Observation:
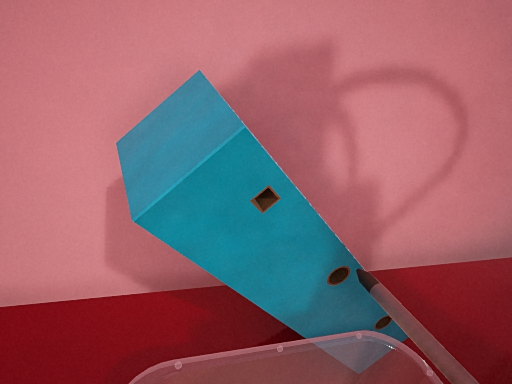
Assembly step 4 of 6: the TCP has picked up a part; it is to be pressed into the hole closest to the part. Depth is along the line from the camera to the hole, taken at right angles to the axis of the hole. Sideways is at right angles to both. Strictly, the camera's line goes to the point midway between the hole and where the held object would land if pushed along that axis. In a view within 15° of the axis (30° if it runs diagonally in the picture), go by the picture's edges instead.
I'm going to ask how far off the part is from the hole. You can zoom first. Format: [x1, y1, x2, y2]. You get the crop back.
[300, 170, 470, 340]
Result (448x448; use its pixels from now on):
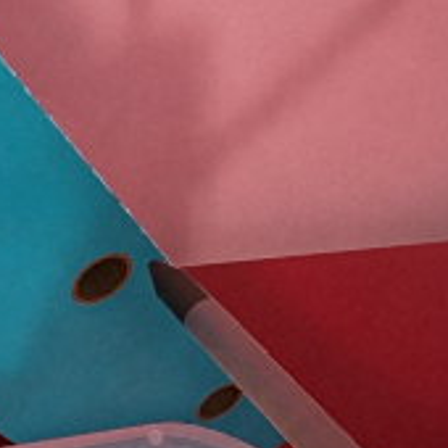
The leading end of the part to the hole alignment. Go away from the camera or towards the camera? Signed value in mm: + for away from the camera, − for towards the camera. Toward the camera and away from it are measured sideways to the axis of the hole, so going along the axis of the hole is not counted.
5.6
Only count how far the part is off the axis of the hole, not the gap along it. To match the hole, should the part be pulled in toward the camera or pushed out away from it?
Pushed out
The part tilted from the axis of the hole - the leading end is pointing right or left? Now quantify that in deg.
3.8 degrees left
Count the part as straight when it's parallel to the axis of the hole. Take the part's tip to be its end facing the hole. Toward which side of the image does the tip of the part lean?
Left
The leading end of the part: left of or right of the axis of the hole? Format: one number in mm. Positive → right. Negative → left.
6.2
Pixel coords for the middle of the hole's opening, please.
(102, 279)
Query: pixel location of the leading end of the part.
(151, 262)
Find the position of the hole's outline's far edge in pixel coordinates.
(112, 291)
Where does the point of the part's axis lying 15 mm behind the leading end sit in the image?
(233, 350)
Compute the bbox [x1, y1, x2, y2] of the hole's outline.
[76, 257, 127, 300]
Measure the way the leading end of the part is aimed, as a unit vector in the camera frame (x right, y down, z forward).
[-0.40, -0.49, 0.77]
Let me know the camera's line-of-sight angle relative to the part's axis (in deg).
57.3
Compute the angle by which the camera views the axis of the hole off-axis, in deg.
57.9
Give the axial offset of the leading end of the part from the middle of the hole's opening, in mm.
5.8
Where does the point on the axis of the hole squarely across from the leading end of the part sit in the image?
(126, 311)
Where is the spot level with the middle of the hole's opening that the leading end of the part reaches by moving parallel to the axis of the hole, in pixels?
(126, 230)
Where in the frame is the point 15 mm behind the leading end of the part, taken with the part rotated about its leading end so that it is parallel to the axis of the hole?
(227, 357)
